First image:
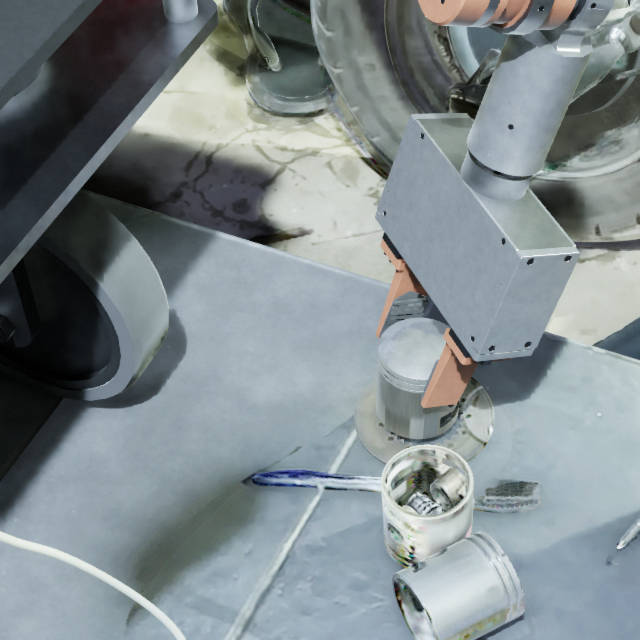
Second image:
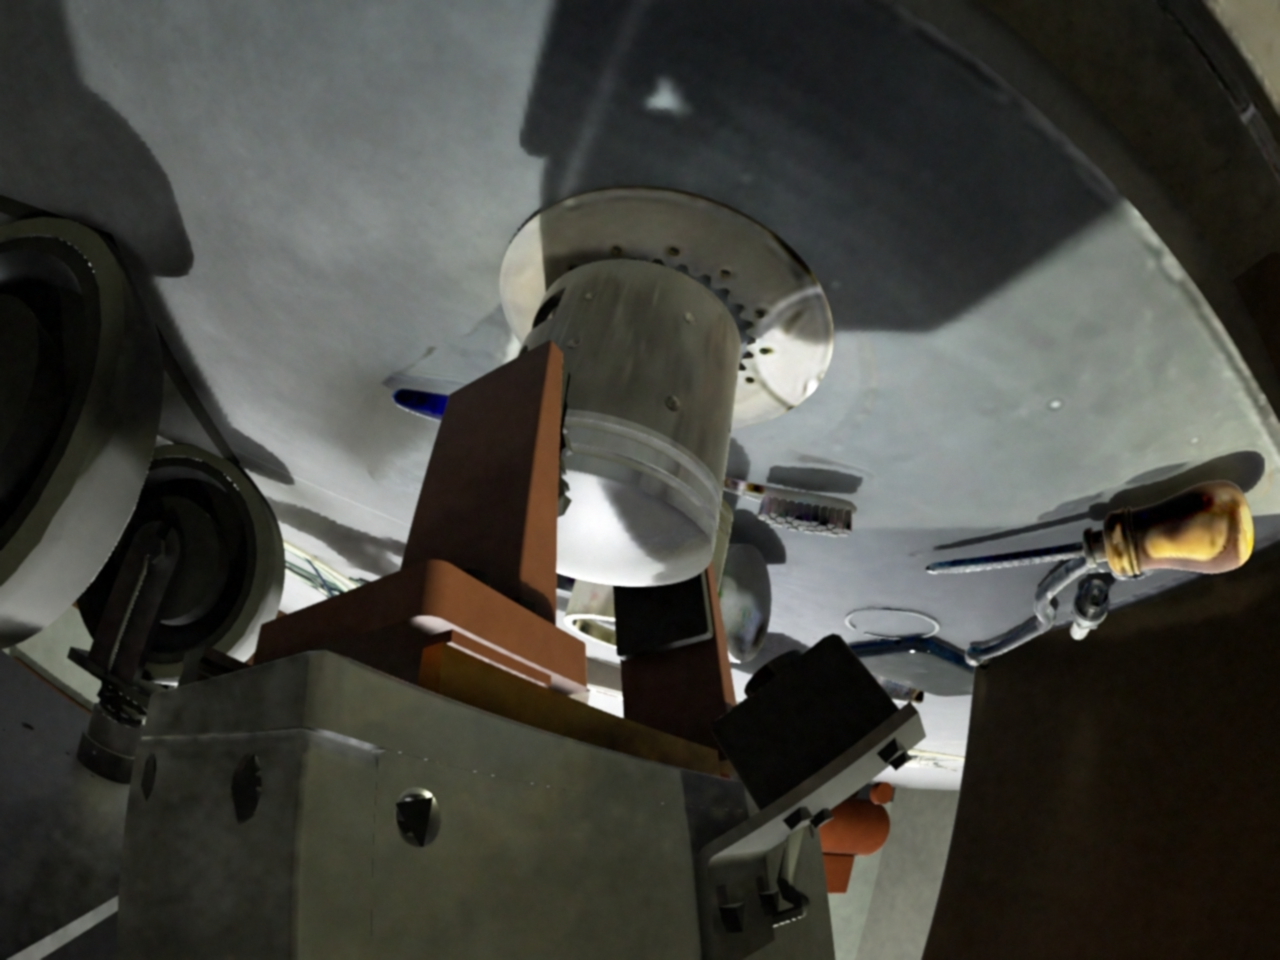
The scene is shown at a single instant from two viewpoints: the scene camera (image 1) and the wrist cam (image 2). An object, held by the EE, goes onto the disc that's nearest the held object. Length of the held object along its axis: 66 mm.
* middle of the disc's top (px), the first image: [424, 415]
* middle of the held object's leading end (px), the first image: [417, 407]
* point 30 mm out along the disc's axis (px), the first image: [423, 388]
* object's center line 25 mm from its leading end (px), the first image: [418, 383]
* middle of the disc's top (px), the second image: [659, 332]
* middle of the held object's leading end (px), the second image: [637, 340]
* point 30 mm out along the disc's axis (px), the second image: [633, 417]
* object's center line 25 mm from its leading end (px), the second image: [618, 411]
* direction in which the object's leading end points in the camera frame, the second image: [0.19, -0.85, 0.49]
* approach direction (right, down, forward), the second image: [0.24, -0.86, 0.45]
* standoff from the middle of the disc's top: 6 mm
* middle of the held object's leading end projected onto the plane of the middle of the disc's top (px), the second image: [642, 324]
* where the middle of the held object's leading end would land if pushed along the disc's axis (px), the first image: [417, 413]
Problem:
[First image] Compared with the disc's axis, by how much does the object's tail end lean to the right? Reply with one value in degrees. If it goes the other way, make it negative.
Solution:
3.1
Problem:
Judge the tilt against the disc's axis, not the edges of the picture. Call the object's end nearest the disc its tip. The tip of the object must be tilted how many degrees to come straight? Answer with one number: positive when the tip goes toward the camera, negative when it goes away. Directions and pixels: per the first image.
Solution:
-2.3°
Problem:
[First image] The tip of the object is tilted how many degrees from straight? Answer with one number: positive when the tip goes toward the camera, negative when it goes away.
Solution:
+2.3°
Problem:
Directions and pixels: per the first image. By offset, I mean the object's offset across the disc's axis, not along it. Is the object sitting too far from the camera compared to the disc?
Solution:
Yes
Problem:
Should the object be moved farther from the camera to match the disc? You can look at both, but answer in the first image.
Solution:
No
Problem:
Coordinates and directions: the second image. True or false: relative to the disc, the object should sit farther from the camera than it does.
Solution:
True
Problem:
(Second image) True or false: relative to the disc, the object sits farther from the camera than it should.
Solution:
False
